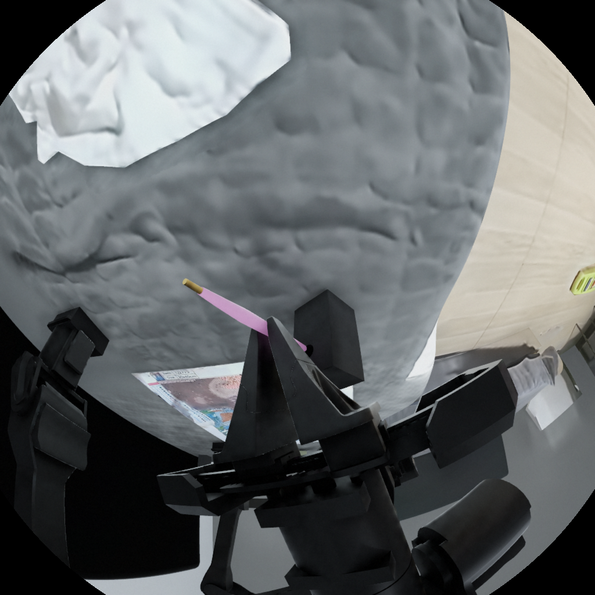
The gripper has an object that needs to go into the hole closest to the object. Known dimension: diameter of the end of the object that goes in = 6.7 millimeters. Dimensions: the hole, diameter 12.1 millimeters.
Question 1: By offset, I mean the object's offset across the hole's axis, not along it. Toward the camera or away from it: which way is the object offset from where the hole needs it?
Away
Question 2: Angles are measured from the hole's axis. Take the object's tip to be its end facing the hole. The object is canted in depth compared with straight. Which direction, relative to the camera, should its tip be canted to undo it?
Toward the camera
